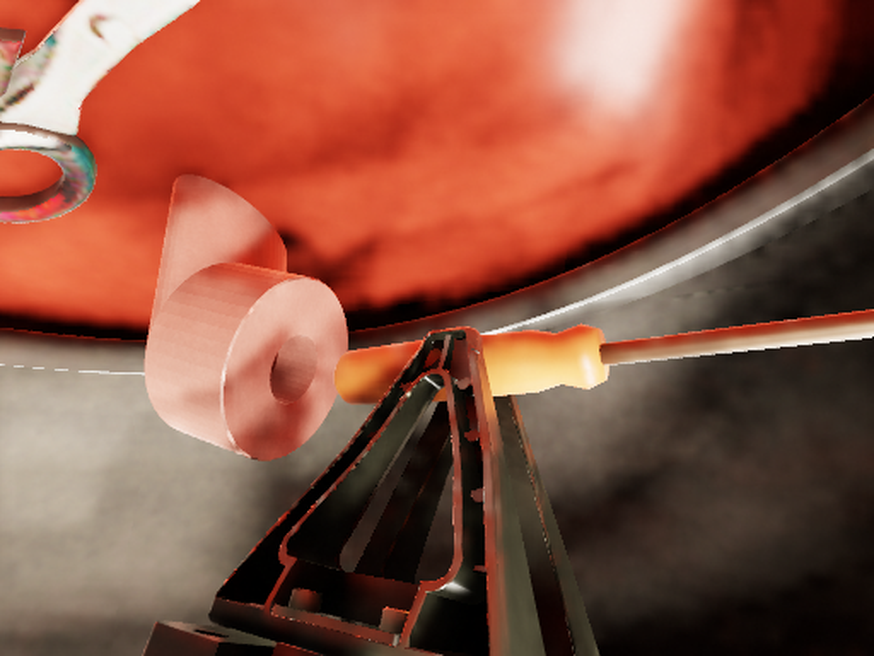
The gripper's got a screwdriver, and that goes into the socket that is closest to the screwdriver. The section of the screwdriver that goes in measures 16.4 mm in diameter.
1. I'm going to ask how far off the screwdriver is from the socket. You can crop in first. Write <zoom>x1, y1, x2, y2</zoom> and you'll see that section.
<zoom>210, 270, 400, 460</zoom>
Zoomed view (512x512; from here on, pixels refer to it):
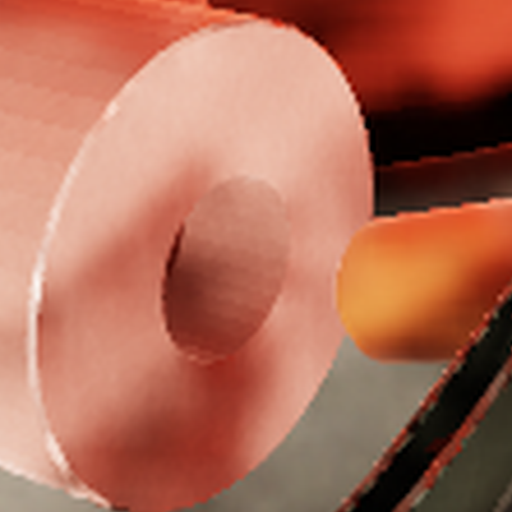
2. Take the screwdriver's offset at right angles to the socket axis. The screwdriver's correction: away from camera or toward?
Toward the camera.
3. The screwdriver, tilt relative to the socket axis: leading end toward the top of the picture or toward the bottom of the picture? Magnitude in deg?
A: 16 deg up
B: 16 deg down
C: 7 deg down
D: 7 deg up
B
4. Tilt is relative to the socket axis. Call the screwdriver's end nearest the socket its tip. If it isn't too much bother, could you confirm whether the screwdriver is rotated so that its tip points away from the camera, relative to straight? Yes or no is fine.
Yes
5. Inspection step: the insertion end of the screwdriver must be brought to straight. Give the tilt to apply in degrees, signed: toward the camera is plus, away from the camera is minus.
11°
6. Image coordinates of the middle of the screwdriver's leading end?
[359, 294]
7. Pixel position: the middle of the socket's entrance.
[229, 269]
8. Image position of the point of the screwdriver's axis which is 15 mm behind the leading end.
[468, 283]
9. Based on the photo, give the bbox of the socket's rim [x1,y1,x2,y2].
[162, 176, 289, 362]
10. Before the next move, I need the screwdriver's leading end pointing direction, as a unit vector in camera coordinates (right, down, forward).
[-0.86, 0.13, 0.49]
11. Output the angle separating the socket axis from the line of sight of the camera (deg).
53 deg
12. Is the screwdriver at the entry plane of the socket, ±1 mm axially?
No
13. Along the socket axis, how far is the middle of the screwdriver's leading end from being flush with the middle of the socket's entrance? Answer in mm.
12.9 mm
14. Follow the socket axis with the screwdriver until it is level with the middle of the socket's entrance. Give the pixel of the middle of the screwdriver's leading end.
[266, 267]
